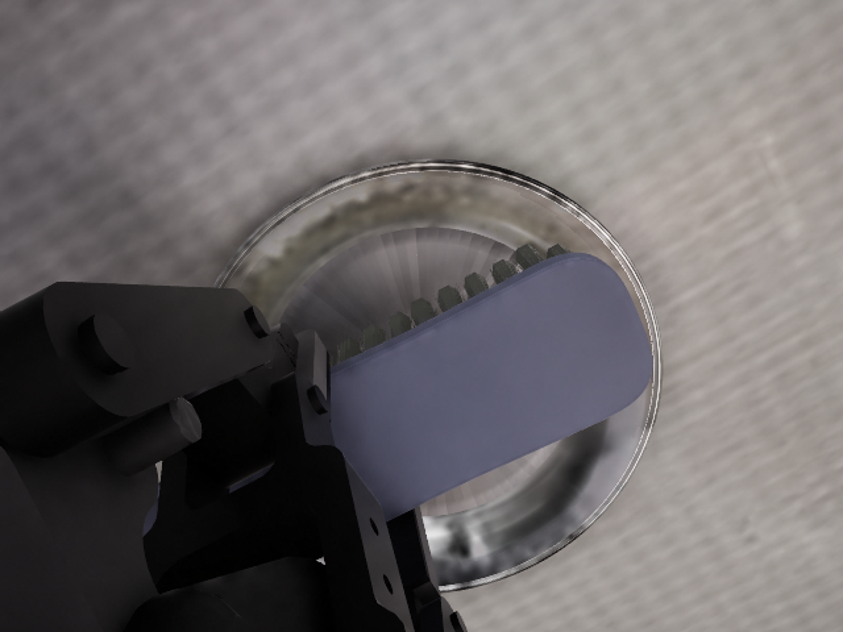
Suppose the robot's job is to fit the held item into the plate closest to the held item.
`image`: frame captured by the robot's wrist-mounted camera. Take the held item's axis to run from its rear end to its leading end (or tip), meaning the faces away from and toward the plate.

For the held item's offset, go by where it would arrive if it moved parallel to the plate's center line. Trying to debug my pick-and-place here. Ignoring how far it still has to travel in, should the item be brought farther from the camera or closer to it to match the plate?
Farther
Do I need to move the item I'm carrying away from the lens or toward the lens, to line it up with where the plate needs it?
I need to move it away from the lens.
